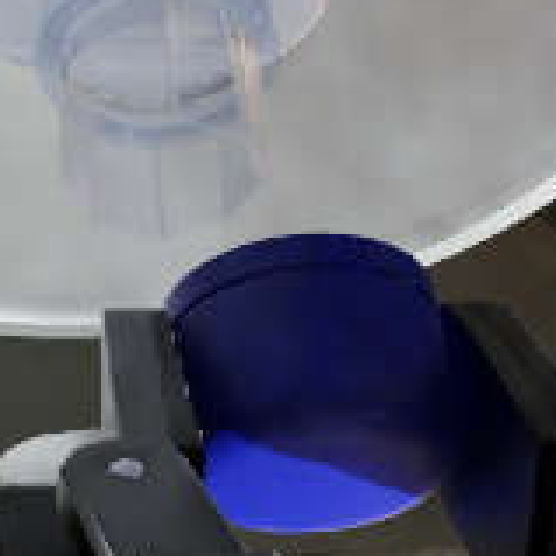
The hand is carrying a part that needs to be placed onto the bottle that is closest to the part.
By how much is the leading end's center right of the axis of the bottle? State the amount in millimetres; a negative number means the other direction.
13.5

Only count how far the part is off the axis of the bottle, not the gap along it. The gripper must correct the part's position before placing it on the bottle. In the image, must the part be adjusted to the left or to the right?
To the left

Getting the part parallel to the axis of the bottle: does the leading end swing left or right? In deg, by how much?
Right, 1 degree

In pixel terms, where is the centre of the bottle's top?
(168, 183)

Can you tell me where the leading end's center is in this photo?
(295, 312)

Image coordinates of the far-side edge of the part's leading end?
(298, 379)

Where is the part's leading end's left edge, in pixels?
(160, 327)

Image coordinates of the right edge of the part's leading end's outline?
(433, 297)

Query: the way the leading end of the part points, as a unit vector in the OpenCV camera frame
[-0.03, -0.83, 0.56]

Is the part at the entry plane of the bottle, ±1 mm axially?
No

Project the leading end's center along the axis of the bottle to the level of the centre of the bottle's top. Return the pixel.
(277, 176)
